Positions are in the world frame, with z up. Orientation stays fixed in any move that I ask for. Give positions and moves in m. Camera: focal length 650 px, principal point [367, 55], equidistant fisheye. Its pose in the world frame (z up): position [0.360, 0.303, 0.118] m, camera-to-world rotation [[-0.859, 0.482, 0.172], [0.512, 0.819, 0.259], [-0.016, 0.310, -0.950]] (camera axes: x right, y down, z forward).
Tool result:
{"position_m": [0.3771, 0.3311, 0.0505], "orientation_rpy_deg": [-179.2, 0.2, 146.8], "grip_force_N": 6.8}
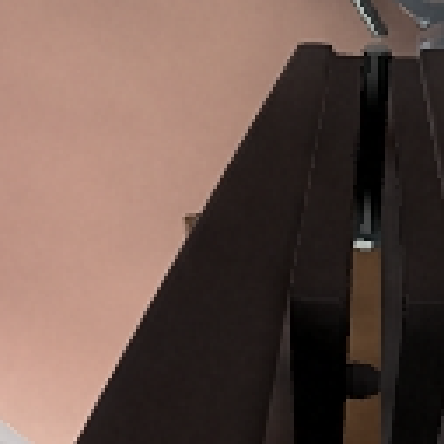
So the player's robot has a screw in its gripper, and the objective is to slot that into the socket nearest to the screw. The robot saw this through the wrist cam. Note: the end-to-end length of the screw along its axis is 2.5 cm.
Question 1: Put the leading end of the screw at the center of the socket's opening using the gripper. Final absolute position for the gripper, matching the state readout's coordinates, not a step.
[0.3893, 0.3491, 0.0526]
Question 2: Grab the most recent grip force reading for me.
6.8 N
